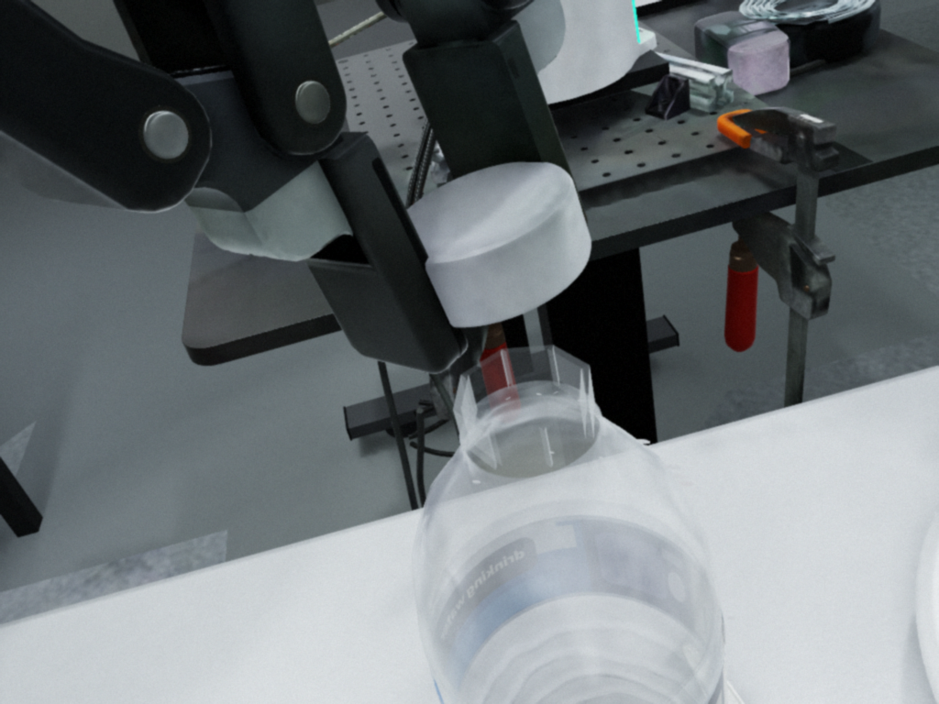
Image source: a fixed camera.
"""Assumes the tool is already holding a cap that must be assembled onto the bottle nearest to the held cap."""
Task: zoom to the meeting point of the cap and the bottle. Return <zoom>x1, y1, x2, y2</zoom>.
<zoom>320, 170, 650, 500</zoom>
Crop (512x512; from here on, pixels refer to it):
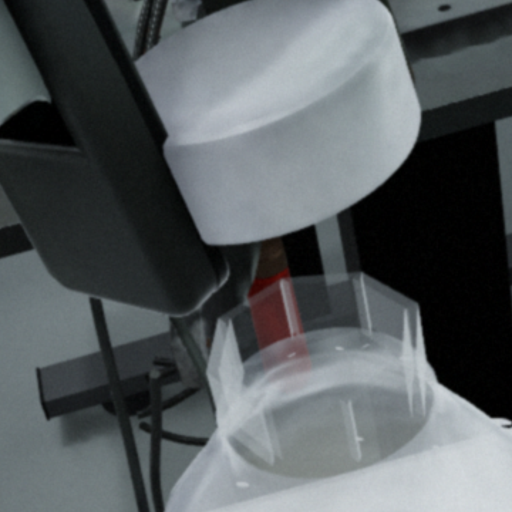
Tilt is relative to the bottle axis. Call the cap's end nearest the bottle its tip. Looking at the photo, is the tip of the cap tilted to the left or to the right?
To the right.
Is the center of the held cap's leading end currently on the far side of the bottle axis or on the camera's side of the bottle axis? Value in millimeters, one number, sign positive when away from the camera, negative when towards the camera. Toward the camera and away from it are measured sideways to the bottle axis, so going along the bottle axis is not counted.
2.7
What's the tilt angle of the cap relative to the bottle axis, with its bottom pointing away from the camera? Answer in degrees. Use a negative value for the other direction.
-2
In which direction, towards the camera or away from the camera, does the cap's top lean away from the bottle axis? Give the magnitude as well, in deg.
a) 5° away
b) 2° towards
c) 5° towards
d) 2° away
d
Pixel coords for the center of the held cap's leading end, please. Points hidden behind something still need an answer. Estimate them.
(281, 160)
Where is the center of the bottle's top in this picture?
(311, 338)
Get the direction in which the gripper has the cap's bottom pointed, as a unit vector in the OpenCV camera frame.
[0.34, 0.78, 0.53]
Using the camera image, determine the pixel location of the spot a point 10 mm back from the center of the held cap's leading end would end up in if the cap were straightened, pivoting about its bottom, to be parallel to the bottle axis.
(263, 73)
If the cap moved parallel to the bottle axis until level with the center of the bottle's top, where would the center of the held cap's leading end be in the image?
(315, 322)
